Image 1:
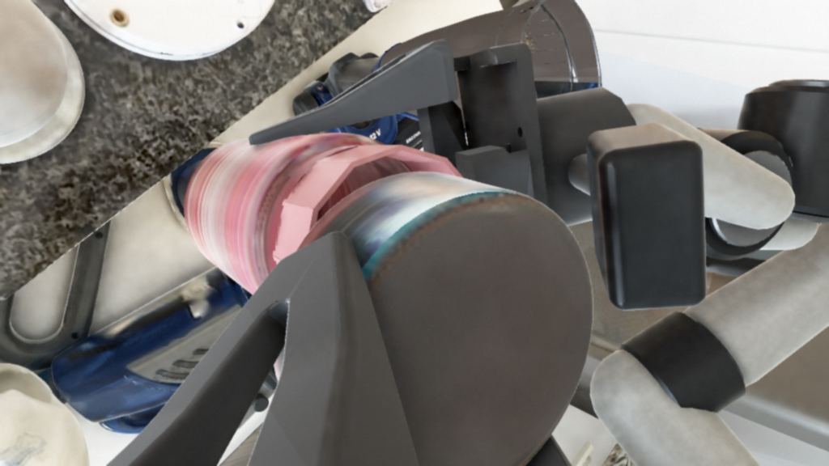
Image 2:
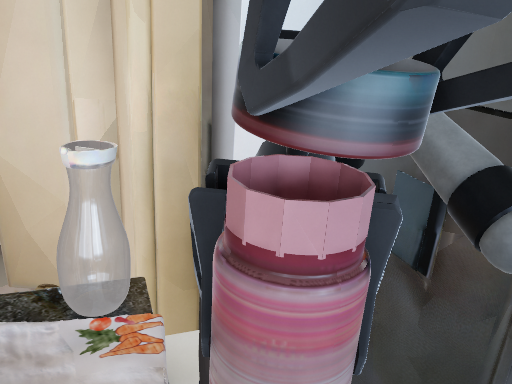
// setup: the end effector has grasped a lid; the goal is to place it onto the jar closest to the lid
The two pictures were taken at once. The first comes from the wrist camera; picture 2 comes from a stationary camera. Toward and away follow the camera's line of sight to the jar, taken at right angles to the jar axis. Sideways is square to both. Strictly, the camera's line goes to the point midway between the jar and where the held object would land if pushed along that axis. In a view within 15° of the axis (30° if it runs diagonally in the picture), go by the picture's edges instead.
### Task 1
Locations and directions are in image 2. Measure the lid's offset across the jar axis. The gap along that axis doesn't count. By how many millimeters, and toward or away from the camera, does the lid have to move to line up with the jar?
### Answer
13.9 mm away from the camera.

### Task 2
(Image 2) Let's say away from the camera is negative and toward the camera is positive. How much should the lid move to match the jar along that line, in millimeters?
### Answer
-13.9 mm

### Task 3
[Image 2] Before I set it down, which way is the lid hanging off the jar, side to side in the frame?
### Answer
Right

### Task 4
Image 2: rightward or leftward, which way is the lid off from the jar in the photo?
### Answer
rightward

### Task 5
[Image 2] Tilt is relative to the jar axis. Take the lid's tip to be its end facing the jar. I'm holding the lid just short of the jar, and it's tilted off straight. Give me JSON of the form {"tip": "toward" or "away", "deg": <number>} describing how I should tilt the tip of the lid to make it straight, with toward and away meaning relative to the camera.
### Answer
{"tip": "toward", "deg": 4}

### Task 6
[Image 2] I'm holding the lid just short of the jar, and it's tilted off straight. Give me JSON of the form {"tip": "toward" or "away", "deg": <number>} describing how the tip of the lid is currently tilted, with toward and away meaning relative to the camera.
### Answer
{"tip": "away", "deg": 4}

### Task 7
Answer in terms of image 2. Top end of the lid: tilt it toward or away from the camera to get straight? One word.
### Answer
away

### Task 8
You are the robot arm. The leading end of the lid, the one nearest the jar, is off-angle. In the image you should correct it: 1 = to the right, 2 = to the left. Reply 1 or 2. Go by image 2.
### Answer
1
